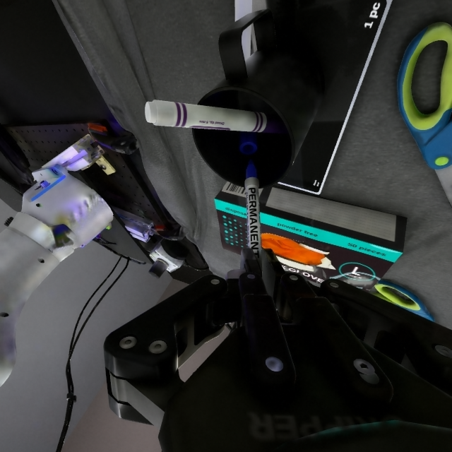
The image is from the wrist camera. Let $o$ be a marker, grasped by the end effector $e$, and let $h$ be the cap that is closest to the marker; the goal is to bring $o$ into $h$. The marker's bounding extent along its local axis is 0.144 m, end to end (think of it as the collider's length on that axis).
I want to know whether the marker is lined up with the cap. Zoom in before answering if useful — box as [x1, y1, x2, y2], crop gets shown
[200, 120, 300, 220]
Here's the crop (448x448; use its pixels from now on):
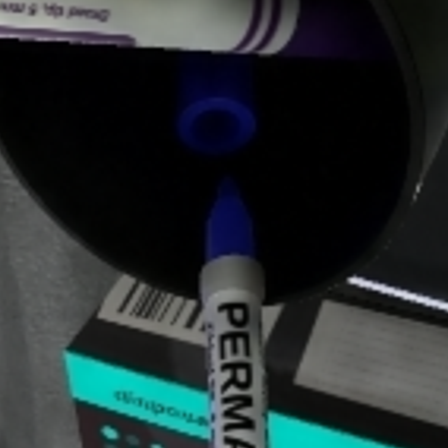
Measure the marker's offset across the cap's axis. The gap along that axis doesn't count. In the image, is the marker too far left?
No
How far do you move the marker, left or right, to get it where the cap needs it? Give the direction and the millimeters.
2 mm left
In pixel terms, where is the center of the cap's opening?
(215, 127)
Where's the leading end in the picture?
(227, 177)
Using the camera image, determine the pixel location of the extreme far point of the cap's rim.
(216, 144)
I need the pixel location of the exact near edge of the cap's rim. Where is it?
(215, 110)
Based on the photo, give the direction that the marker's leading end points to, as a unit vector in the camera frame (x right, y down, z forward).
[0.01, -0.89, 0.45]
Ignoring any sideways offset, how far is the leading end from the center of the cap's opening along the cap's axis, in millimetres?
16 mm
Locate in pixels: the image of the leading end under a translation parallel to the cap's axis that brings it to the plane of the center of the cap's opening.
(225, 116)
